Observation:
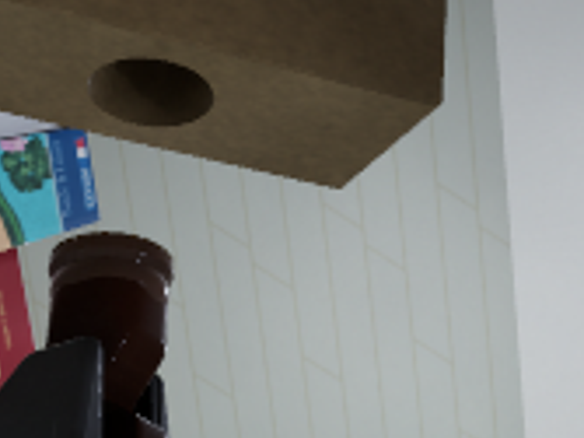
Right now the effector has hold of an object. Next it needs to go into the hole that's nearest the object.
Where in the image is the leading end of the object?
(111, 262)

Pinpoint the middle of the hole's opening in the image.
(149, 94)

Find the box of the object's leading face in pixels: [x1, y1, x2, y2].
[49, 231, 173, 289]

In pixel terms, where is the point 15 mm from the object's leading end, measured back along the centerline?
(105, 356)

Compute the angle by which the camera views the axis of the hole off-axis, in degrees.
59

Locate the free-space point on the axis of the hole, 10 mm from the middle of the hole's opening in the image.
(141, 152)

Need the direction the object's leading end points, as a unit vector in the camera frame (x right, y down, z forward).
[0.07, -0.92, 0.40]

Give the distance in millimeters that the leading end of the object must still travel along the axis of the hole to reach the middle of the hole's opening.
28.4 mm

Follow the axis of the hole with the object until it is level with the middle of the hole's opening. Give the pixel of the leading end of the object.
(135, 93)

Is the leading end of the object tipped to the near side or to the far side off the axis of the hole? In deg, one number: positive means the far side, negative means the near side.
+7

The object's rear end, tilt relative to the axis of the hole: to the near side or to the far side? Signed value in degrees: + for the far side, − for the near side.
-7

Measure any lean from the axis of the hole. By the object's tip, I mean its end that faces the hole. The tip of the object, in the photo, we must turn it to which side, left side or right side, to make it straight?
right

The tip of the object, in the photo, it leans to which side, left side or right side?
left
